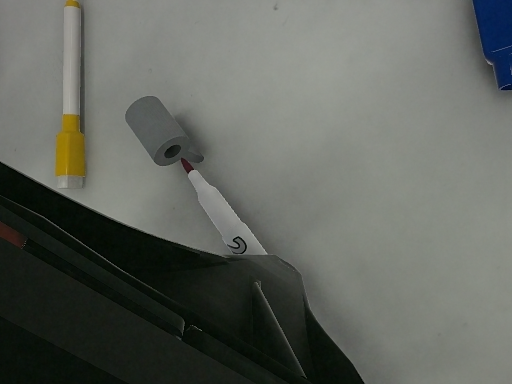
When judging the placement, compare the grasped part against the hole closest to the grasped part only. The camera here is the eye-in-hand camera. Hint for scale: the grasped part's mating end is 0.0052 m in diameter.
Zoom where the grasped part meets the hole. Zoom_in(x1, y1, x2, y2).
zoom_in(140, 100, 260, 220)
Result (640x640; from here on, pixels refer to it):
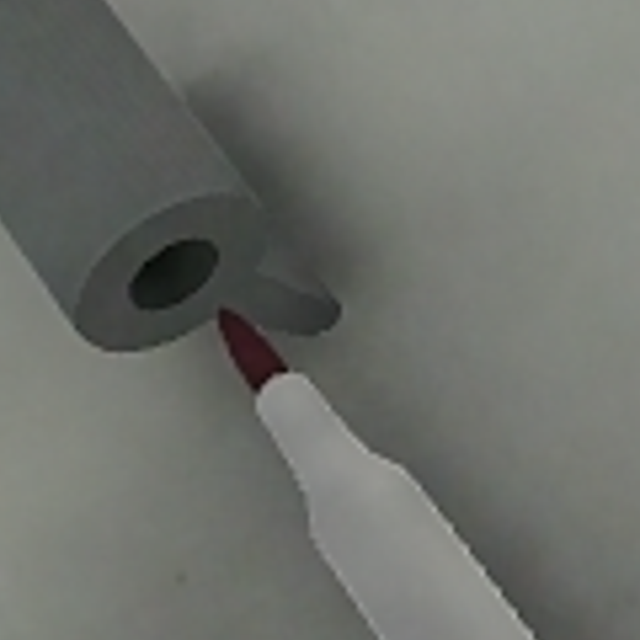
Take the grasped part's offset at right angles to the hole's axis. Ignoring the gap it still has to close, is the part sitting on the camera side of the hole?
Yes
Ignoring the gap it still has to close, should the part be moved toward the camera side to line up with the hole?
No
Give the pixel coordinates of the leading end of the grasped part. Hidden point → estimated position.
(219, 307)
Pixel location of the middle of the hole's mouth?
(174, 275)
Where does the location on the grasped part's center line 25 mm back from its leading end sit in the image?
(388, 543)
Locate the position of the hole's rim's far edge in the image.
(190, 296)
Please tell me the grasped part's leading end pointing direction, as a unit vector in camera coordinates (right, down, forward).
[-0.56, -0.73, 0.39]
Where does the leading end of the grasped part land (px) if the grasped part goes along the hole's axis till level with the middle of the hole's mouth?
(167, 236)
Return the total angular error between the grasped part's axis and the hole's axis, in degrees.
1°
